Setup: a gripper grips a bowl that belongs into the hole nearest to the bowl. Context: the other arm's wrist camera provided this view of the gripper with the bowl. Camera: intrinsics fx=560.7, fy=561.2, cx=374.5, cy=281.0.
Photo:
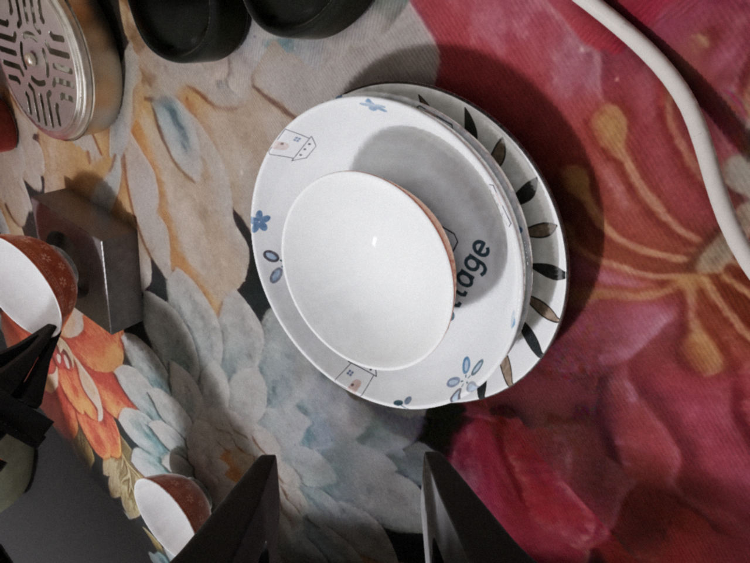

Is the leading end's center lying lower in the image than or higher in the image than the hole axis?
higher
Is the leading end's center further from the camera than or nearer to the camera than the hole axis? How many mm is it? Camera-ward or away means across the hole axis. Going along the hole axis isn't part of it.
Can't tell exactly from this view: somewhere between 8 mm nearer and 2 mm further. I'd look again from closer, or from another side.
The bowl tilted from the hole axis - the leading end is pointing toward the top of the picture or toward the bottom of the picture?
up
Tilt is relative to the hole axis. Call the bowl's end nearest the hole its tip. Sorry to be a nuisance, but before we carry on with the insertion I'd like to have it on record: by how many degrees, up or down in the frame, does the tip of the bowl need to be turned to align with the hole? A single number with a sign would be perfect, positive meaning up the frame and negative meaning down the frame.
-9°
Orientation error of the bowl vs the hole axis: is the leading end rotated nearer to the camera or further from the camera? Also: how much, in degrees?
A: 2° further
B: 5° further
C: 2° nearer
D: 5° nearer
B
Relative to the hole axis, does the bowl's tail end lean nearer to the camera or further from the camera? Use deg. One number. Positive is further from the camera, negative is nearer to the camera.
-5
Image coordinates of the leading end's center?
(61, 265)
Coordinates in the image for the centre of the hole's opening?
(67, 265)
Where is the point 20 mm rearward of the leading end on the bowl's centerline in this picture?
(44, 274)
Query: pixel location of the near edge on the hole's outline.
(82, 260)
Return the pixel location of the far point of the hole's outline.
(52, 270)
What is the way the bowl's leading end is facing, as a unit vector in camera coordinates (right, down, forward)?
[0.44, -0.48, 0.76]
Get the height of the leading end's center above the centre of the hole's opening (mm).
6 mm
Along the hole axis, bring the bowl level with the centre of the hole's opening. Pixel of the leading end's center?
(67, 263)
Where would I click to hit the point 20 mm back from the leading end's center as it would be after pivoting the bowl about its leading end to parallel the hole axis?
(41, 272)
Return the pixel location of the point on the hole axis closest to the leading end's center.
(61, 267)
